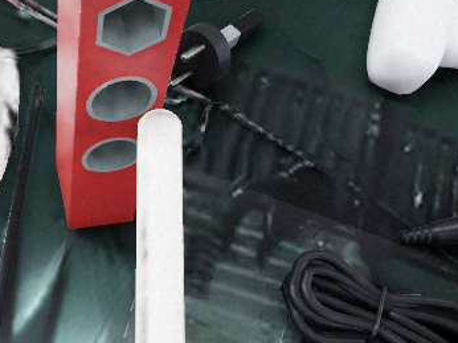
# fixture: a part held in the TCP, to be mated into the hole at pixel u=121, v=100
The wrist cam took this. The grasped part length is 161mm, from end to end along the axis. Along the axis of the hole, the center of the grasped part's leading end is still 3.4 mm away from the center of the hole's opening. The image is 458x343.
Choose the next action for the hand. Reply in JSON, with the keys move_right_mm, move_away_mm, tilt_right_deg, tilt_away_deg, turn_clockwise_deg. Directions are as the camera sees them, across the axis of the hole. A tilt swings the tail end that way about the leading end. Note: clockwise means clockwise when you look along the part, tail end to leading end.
{"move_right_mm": -12.2, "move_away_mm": -13.0, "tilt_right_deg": 11, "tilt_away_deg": 6, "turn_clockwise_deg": 0}

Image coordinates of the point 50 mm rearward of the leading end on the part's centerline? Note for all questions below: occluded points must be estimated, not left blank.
x=160, y=235

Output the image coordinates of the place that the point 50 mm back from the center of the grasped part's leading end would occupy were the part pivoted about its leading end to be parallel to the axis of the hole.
x=188, y=237

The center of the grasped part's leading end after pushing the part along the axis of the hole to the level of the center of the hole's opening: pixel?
x=157, y=112
